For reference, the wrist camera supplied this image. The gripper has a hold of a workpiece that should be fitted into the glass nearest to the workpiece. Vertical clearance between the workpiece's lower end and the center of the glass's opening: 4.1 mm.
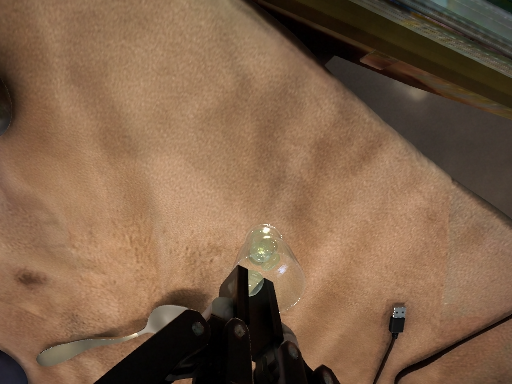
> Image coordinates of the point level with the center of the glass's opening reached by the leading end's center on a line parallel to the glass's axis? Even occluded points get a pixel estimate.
[249, 274]
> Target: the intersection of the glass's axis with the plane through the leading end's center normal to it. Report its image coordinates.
[267, 289]
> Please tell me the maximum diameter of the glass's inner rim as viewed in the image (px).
73 px
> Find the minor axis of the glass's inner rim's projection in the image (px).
60 px
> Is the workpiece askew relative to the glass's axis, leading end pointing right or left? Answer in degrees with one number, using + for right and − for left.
-1
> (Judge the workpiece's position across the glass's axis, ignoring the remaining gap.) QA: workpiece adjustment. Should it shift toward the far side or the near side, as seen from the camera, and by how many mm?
Far side, 8 mm
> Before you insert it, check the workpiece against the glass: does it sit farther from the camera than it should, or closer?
Closer
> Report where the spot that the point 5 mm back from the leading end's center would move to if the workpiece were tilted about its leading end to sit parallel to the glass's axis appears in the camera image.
[248, 284]
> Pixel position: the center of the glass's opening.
[267, 285]
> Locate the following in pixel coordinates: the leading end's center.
[248, 279]
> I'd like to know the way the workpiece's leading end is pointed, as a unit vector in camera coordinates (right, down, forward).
[-0.03, -0.33, 0.94]
